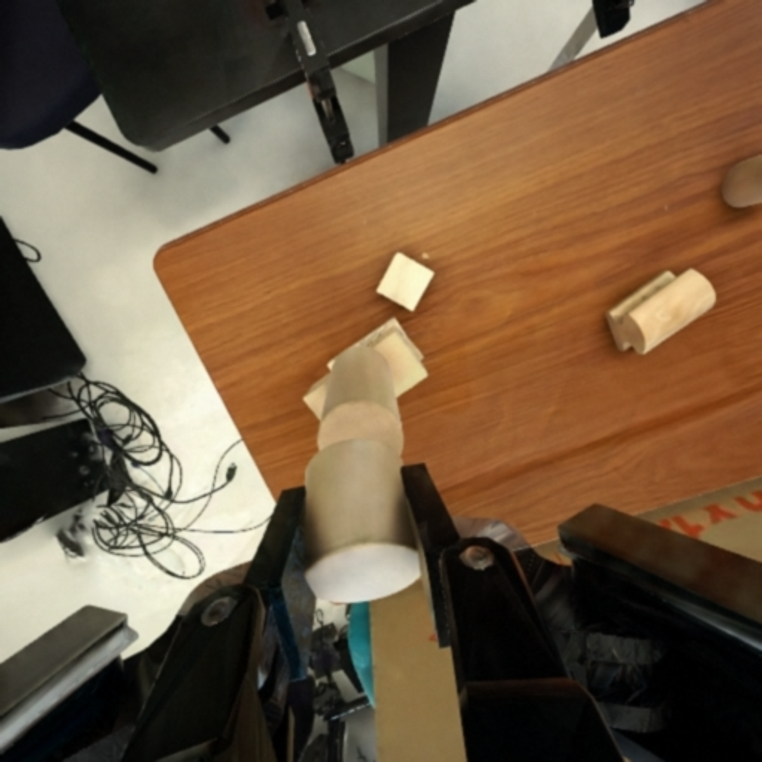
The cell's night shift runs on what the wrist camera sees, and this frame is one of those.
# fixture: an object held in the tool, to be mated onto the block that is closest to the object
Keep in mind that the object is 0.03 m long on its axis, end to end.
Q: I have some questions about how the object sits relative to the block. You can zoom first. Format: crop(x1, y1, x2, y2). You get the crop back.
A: crop(180, 330, 480, 630)
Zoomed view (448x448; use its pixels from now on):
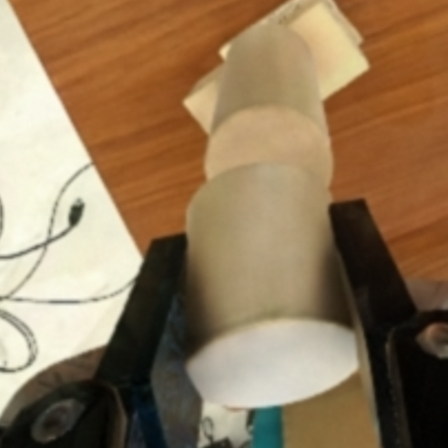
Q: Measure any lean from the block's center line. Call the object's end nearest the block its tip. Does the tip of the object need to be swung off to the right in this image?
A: Yes.
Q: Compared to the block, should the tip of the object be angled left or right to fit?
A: Right.
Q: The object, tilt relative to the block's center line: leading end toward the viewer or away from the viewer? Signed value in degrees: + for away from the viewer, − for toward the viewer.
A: -22
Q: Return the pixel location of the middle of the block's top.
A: x=268, y=166
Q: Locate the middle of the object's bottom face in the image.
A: x=260, y=210
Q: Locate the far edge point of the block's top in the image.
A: x=258, y=224
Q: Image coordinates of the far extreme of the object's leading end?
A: x=247, y=253
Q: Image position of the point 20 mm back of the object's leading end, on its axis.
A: x=269, y=307
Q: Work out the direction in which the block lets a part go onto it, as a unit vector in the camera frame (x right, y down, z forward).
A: [0.01, -0.25, 0.97]
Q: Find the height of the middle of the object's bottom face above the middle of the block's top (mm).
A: 22.3
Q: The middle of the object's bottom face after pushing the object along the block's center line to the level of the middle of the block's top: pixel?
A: x=268, y=164
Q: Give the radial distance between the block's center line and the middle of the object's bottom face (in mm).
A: 0.7
